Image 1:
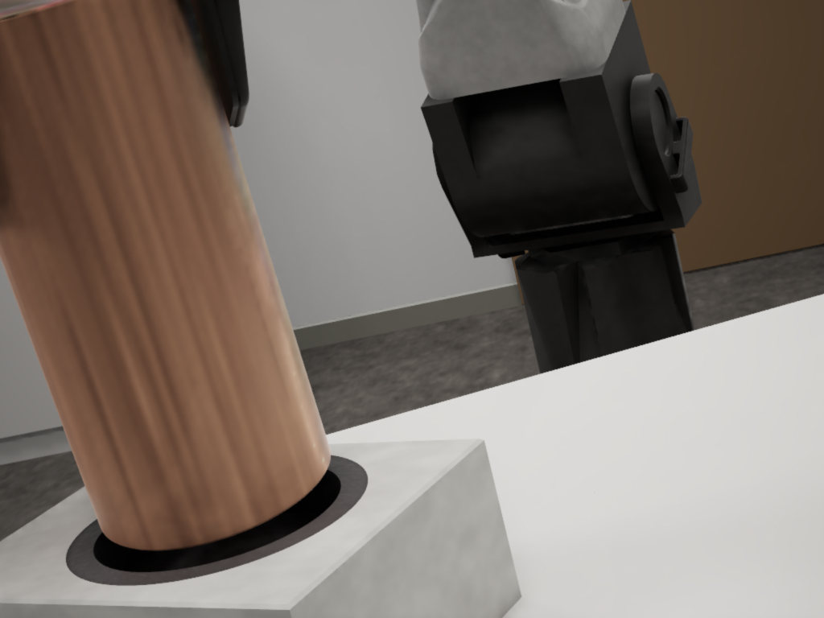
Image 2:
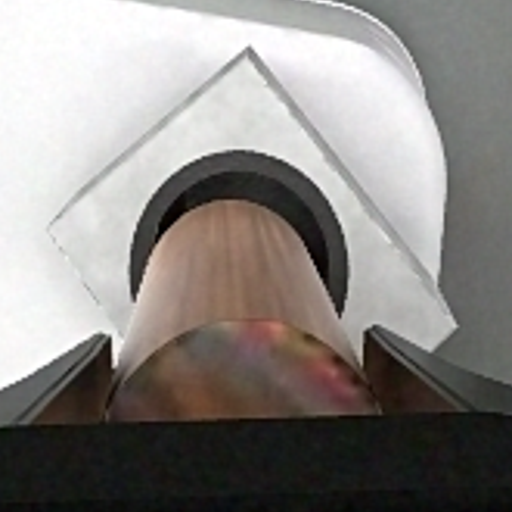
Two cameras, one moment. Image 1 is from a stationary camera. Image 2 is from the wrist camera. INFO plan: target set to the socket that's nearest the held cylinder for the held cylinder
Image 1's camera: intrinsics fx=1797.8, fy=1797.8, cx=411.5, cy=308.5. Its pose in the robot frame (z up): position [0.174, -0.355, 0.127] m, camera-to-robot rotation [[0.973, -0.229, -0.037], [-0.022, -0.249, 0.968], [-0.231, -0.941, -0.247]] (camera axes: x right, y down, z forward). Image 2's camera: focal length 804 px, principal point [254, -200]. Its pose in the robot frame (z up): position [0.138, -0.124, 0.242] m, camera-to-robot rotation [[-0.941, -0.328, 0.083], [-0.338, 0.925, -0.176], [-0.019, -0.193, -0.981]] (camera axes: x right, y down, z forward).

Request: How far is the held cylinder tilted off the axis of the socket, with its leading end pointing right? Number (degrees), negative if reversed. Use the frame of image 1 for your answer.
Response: +3

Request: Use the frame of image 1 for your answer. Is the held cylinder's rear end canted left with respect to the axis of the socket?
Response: yes

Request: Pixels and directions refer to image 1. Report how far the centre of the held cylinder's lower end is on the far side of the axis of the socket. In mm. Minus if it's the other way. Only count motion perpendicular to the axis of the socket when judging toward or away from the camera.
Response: +6

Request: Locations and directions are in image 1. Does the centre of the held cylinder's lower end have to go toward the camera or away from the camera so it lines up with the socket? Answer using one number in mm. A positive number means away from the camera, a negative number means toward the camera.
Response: -6

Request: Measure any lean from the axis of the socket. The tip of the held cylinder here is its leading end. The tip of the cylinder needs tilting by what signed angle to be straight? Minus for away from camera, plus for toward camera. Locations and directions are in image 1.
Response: +7°

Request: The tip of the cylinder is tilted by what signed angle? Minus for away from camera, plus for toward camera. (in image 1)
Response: -7°

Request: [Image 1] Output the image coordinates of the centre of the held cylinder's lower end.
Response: [215, 486]

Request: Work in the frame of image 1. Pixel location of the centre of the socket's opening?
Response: [217, 515]

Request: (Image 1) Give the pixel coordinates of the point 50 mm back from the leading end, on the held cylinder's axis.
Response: [131, 237]

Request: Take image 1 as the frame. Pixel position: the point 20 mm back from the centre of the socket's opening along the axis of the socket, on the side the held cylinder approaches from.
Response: [188, 412]

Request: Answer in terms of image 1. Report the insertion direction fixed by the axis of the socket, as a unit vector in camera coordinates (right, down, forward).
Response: [0.23, 0.94, 0.25]

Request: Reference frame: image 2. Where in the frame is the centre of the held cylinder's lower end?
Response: [229, 297]

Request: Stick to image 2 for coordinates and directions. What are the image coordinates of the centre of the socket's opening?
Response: [238, 268]

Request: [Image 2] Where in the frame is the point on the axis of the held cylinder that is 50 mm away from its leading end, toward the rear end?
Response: [235, 375]

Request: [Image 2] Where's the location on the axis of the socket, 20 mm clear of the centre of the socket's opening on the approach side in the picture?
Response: [235, 301]

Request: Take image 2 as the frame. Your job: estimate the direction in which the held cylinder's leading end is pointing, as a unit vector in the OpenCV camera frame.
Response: [-0.05, 0.29, 0.95]

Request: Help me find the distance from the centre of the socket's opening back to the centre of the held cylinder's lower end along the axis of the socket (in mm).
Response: 3 mm

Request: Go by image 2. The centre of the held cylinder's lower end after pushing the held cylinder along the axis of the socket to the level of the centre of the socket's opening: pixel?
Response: [230, 291]

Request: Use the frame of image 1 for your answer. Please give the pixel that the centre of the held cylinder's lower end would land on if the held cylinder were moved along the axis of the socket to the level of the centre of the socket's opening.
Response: [220, 503]

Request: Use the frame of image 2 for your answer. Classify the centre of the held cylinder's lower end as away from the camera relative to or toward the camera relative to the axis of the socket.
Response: away
